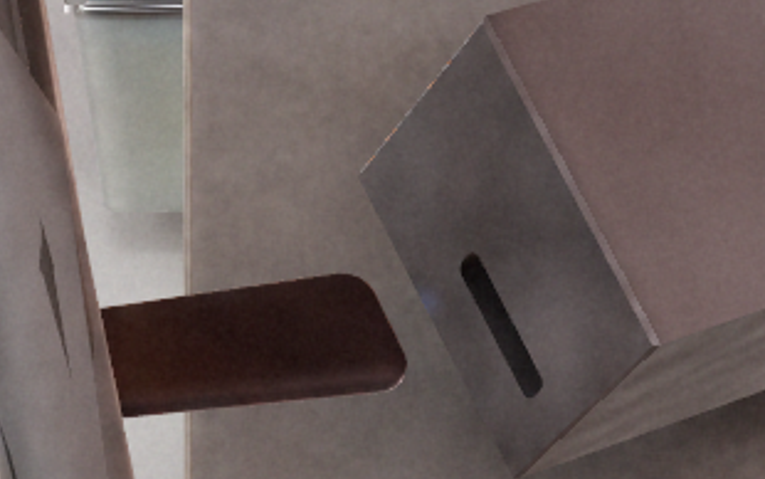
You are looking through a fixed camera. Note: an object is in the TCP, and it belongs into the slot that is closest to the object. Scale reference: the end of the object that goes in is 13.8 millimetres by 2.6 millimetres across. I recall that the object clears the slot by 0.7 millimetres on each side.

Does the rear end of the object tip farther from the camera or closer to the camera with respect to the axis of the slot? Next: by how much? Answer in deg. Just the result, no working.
6° farther
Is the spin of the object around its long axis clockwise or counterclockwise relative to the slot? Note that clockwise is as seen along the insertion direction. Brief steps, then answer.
Across its leading end, its midline runs from [364, 278] to [413, 379]
Matched to the slot, that would run from [370, 267] to [407, 390]
So it's rolled about 16° counterclockwise
Final answer: Counterclockwise
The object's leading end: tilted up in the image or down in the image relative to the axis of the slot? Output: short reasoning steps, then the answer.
Leading end at [388, 328]
20 mm back along its center line: [193, 353]
If it were straight, that would be at [211, 386]
The difference has a component of 37.4 px up in the image
At about 10.95 px/mm, that's 37.4 / 10.95 = 3.4 mm
Its rear end leans asin(3.4 / 20) = 10° that way, so its leading end points down in the image
Final answer: Down
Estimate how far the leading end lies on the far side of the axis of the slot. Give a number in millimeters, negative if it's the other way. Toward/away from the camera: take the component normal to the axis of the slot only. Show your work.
Leading end at [388, 328], slot at [500, 325]
Gap along the axis ≈ 11.1 mm
Pushed straight in, it lands at [482, 298]
Its miss has a component of 9.5 px farther from the camera
Scale that way ≈ 5.83 px/mm
Offset = 9.5 / 5.83 = 1.6 mm
Final answer: 1.6
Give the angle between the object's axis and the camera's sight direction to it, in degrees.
65
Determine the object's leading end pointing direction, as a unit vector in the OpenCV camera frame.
[0.91, -0.14, 0.39]
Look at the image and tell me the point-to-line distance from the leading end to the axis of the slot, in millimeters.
3.4
